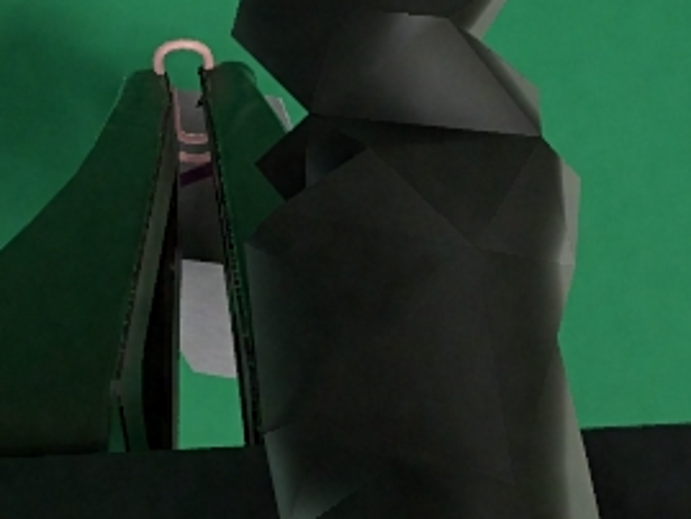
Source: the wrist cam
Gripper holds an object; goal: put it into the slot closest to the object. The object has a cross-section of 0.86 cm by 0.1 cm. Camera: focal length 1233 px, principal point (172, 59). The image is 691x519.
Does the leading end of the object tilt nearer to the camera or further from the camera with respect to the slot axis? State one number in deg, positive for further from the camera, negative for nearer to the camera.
8

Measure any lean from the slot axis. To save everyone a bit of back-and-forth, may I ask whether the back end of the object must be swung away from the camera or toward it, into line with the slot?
Away

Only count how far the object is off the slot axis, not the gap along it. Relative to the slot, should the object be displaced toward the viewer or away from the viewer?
Toward the viewer

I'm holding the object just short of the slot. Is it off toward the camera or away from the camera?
It's off away from the camera.

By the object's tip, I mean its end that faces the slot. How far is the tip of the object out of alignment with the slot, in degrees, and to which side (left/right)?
10 degrees, left

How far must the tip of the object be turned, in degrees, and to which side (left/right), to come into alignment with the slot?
10 degrees, right

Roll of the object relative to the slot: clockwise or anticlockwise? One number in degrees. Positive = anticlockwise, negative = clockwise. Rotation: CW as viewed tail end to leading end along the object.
-14

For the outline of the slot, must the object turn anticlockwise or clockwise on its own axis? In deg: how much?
14° anticlockwise

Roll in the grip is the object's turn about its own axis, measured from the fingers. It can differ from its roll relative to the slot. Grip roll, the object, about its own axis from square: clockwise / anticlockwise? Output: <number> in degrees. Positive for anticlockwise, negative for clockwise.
-1

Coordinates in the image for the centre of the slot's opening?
(202, 172)

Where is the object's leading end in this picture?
(198, 161)

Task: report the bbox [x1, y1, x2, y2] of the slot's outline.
[169, 156, 235, 188]

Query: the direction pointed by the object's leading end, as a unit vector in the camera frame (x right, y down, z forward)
[0.07, 0.58, 0.81]

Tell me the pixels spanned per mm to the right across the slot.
7.2

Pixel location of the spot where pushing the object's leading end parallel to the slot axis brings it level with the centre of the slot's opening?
(199, 163)

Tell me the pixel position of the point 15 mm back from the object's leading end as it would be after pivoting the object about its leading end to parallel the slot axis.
(168, 97)
